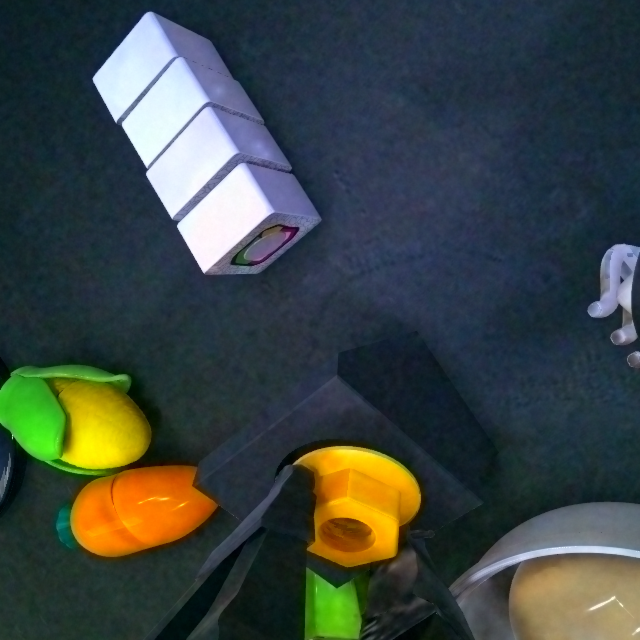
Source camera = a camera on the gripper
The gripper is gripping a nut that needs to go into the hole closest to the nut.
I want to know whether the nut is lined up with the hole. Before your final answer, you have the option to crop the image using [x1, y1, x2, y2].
[230, 270, 520, 560]
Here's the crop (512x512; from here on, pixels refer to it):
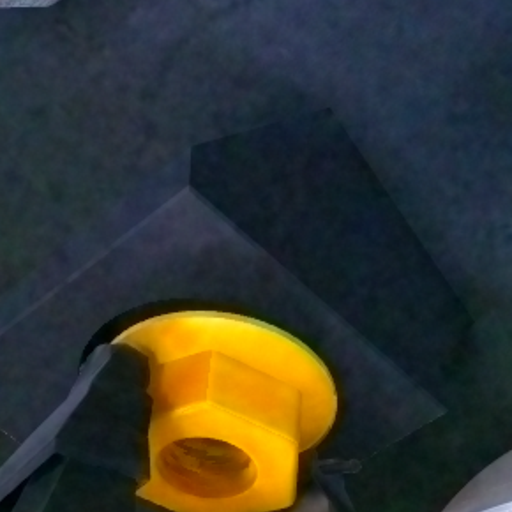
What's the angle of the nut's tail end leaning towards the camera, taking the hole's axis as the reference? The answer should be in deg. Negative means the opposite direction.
-6.4
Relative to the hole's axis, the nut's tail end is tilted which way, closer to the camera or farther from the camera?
farther
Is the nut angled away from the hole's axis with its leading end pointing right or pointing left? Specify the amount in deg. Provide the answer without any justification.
right, 4.8 degrees
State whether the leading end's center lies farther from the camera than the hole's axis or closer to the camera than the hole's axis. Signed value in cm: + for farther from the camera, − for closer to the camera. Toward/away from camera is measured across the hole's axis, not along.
-1.6
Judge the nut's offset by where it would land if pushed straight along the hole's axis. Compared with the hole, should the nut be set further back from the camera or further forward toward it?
Further back
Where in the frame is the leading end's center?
[215, 393]
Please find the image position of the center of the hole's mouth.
[188, 383]
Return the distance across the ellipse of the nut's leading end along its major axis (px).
241 px
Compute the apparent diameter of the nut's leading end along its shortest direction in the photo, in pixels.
152 px
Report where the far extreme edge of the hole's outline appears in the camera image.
[186, 459]
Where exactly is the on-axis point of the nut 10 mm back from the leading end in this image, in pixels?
[208, 452]
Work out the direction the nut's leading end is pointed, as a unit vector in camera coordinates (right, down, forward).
[0.13, -0.59, 0.79]
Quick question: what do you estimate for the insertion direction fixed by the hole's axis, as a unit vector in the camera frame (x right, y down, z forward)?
[0.05, -0.51, 0.86]
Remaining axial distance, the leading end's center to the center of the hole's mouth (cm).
1.7 cm
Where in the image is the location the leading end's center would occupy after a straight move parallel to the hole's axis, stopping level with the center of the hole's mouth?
[215, 311]
